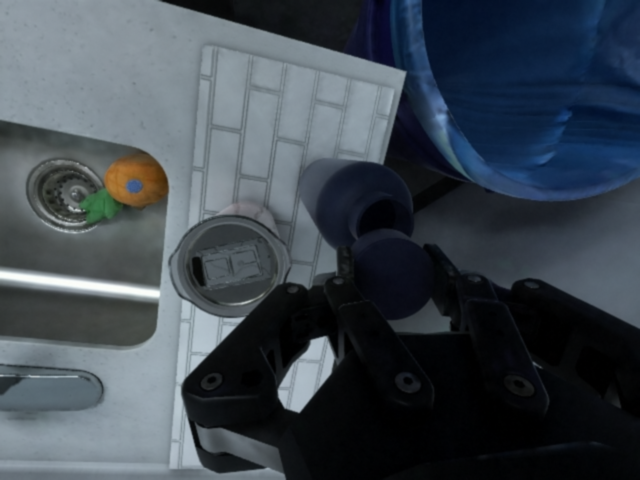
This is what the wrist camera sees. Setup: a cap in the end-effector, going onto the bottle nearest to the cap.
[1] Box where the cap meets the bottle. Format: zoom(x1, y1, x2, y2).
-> zoom(280, 170, 450, 340)
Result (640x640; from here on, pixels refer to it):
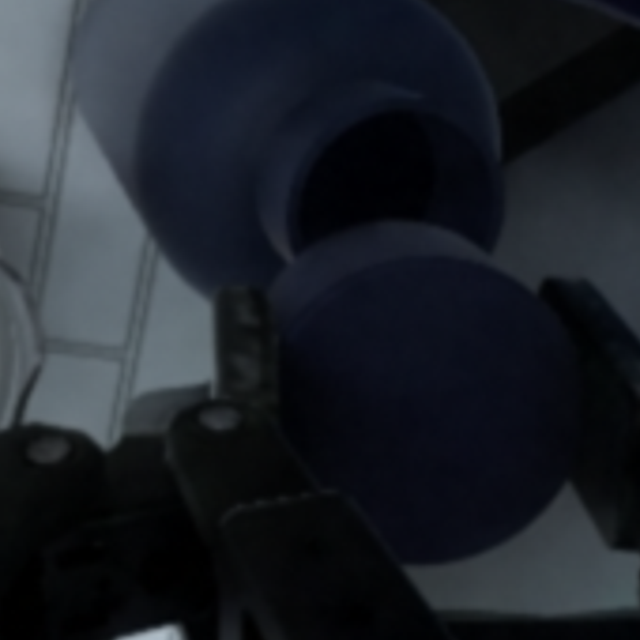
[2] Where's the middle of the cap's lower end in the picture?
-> (387, 356)
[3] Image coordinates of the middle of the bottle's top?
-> (397, 211)
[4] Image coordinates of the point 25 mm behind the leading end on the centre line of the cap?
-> (420, 412)
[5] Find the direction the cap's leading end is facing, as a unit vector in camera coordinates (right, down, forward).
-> [0.03, -0.21, 0.98]
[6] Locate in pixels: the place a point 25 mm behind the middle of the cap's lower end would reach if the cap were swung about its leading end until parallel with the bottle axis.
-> (451, 422)
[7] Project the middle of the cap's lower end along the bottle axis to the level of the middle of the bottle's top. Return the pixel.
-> (357, 325)
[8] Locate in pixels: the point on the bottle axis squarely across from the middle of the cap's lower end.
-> (431, 233)
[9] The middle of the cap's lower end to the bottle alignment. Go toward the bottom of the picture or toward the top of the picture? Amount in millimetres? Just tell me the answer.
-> up, 19.0 mm
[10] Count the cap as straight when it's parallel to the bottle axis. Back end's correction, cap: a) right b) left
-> a
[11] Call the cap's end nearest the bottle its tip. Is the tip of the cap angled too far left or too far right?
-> Too far right
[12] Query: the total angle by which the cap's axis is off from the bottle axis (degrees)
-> 10 degrees
